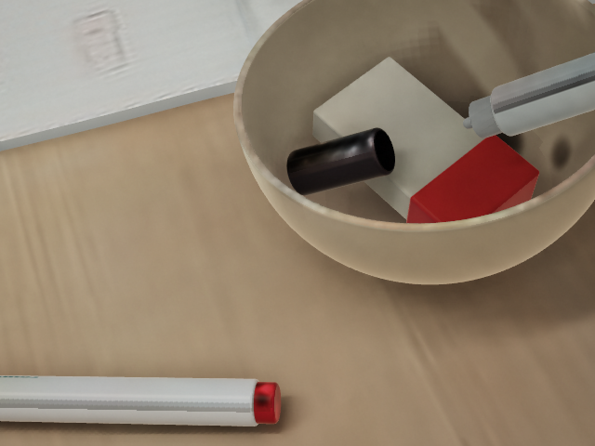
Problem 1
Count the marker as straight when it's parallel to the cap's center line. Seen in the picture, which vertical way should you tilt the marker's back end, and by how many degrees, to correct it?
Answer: Down, 3°
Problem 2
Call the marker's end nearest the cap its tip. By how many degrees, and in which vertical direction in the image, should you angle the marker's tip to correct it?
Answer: 3° up
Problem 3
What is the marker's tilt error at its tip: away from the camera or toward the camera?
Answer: The tip is off by 7° away from the camera.
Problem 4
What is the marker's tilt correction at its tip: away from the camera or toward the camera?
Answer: The tip needs 7° toward the camera.
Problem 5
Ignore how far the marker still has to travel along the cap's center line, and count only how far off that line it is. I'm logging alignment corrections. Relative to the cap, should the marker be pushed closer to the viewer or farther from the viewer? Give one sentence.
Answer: It should be pushed closer to the viewer.
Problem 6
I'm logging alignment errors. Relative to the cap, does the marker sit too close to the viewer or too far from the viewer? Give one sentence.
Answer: It sits too far from the viewer.
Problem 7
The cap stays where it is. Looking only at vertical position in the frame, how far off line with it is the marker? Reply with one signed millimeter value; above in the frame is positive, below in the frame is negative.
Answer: +1.4 mm
